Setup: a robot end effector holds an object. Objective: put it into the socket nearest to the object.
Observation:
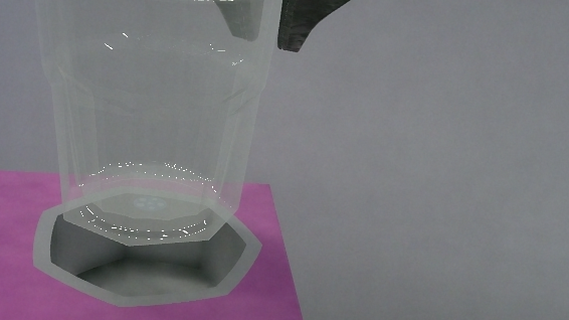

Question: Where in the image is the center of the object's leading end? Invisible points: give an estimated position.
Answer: [149, 206]
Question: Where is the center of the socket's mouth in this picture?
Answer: [148, 241]
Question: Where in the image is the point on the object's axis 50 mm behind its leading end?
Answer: [156, 81]
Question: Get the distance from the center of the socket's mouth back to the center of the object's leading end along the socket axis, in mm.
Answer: 14.7 mm
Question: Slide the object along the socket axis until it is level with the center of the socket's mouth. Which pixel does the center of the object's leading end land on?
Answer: [147, 239]
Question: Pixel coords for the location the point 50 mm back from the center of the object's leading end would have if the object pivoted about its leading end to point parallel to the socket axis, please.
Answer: [157, 84]
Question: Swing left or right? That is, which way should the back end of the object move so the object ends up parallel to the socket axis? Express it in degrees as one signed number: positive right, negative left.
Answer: +1
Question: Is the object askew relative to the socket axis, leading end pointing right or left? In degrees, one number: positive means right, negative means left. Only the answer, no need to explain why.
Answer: +1
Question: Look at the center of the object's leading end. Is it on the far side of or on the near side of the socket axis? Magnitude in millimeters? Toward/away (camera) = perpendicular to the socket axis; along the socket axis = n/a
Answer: far side, 0.9 mm
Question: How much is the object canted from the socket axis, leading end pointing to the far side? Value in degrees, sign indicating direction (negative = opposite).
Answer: -4
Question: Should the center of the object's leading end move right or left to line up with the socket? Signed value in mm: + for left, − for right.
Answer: -0.2
